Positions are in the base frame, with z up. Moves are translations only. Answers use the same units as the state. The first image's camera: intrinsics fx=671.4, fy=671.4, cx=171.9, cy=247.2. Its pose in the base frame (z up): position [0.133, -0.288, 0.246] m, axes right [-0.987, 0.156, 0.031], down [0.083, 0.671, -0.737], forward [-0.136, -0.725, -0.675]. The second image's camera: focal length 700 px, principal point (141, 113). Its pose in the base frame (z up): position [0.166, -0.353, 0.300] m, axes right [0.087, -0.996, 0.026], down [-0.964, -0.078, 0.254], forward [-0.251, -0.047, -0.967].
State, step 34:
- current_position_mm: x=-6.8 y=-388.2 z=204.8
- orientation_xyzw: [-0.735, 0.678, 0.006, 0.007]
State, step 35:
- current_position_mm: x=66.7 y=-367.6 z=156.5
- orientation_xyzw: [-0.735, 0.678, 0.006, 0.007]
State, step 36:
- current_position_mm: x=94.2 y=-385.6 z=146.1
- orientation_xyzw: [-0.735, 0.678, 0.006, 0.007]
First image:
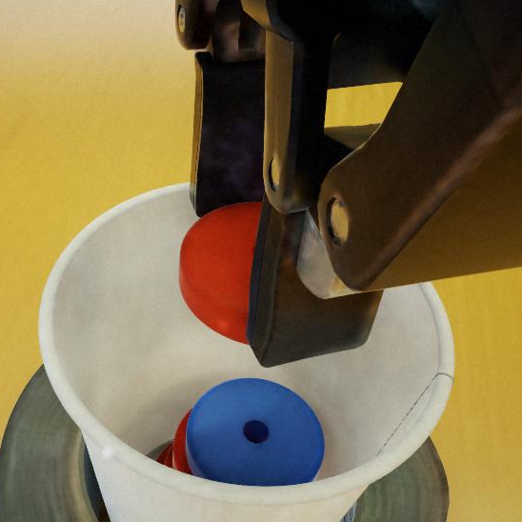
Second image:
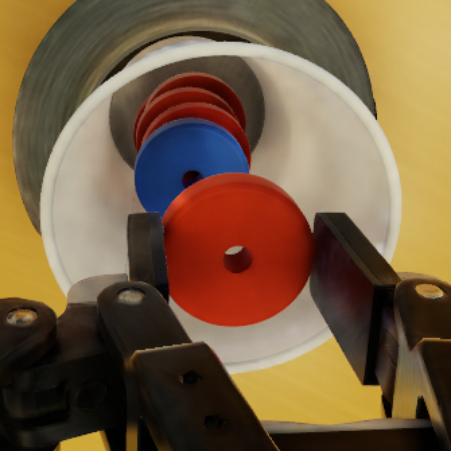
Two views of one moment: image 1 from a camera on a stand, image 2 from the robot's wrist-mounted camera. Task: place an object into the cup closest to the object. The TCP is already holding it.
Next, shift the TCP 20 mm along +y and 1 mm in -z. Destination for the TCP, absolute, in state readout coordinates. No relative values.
x=94.2 y=-365.6 z=145.1
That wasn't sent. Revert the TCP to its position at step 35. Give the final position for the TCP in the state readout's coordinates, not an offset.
x=66.7 y=-367.6 z=156.5
